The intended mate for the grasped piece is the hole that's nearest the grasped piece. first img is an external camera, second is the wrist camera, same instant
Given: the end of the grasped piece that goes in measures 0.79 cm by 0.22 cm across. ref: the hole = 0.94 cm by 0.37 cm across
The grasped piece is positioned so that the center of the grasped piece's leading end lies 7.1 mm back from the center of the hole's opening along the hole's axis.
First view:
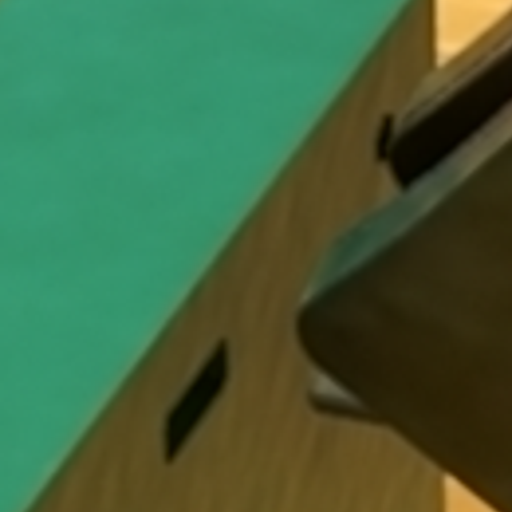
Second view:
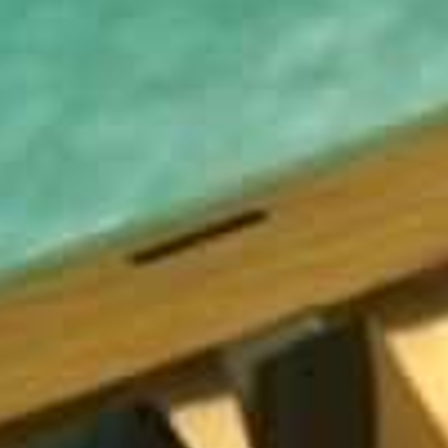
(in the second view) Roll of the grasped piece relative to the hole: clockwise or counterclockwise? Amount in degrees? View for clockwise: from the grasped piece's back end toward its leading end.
22.5° counterclockwise
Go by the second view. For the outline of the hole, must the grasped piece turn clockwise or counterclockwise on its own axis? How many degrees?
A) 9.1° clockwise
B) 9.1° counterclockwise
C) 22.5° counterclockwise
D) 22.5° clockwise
D
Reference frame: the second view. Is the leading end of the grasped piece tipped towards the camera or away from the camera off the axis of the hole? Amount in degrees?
1.3° away
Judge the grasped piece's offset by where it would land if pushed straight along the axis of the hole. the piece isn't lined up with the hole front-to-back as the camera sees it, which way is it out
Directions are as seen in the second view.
forward, toward the camera
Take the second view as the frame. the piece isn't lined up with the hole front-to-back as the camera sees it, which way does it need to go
back, away from the camera
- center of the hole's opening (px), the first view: (196, 400)
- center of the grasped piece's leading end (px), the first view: (327, 349)
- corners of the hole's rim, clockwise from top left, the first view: (226, 331), (229, 380), (166, 470), (162, 421)
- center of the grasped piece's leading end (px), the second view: (273, 321)
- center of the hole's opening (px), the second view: (197, 238)
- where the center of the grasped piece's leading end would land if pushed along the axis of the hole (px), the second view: (239, 211)
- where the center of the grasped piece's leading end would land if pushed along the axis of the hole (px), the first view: (218, 326)
